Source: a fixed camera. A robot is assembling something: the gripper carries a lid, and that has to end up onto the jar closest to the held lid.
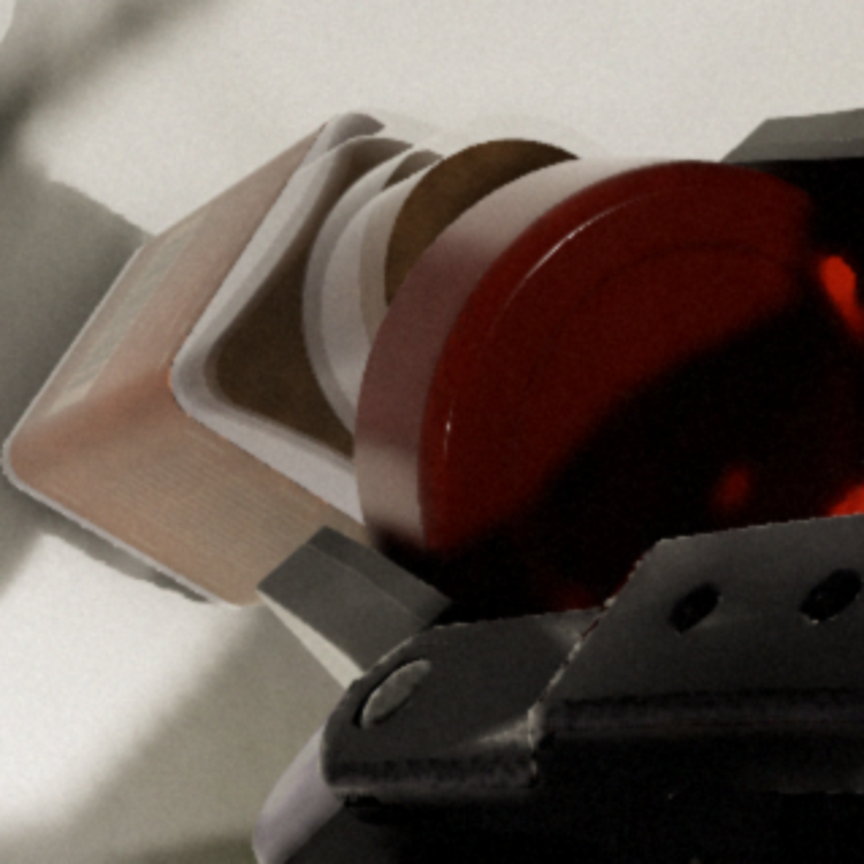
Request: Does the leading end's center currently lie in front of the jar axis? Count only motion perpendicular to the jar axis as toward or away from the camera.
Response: yes
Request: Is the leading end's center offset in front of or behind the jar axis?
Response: in front
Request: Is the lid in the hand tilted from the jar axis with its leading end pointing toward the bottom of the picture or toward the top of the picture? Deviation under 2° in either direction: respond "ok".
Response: up
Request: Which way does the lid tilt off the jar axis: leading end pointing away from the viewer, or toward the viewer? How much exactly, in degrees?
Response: away, 8°
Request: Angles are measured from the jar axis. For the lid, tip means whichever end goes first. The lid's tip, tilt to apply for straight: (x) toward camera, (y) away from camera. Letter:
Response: x
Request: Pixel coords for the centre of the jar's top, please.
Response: (531, 289)
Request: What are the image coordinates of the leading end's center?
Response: (610, 422)
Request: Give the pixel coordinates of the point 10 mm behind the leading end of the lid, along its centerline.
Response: (668, 439)
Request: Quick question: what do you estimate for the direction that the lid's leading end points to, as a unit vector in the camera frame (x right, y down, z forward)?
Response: [-0.55, -0.04, 0.83]
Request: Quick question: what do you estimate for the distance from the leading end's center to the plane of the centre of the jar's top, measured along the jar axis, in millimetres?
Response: 36.2 mm
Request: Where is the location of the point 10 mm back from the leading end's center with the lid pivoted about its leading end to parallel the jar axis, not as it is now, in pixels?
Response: (676, 405)
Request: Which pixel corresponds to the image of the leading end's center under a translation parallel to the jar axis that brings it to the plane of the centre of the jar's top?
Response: (421, 471)
